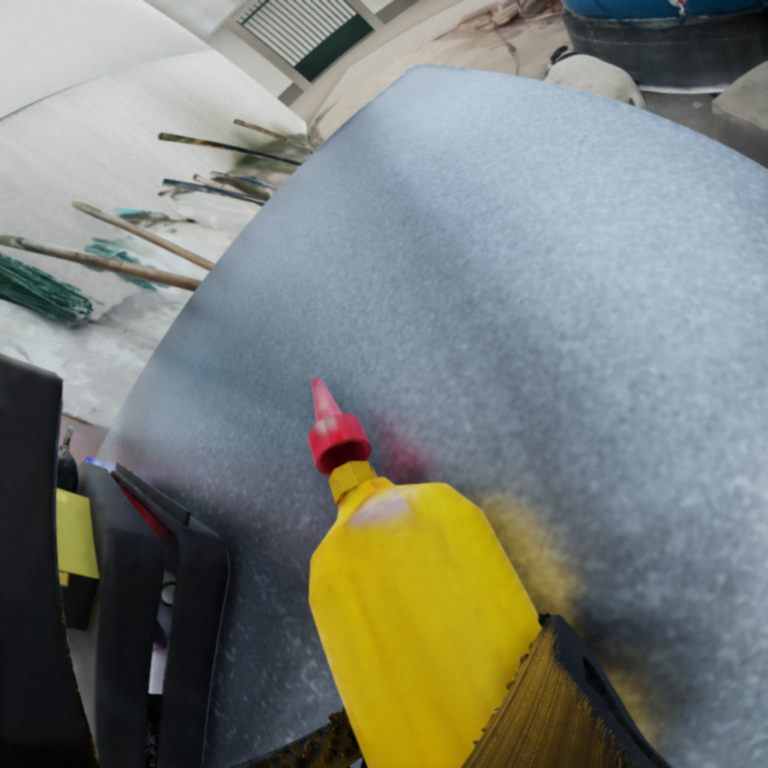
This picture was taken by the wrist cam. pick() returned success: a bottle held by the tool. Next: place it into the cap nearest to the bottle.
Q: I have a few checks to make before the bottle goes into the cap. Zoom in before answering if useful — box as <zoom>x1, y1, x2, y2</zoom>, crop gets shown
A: <zoom>210, 360, 460, 610</zoom>
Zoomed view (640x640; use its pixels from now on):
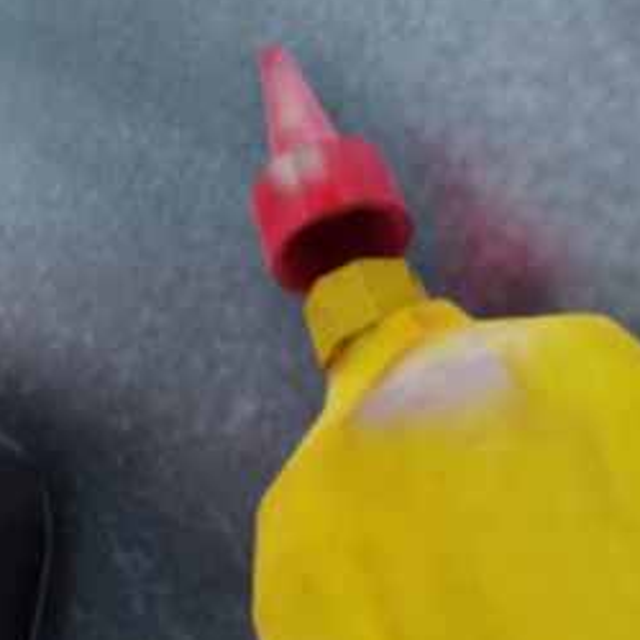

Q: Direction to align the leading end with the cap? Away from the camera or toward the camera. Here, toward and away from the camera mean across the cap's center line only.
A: toward

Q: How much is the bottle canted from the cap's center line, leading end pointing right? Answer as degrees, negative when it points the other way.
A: +1

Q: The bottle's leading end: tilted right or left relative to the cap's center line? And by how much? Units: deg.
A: right, 1°

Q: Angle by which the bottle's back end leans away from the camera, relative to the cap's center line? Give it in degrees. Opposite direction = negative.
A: -1
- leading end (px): (361, 293)
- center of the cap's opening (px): (342, 249)
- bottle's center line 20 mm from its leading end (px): (411, 429)
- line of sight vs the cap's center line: 57°
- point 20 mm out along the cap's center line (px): (391, 382)

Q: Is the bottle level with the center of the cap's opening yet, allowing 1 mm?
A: no
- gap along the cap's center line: 5.9 mm
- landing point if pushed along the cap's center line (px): (348, 256)
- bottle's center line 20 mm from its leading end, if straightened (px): (414, 430)
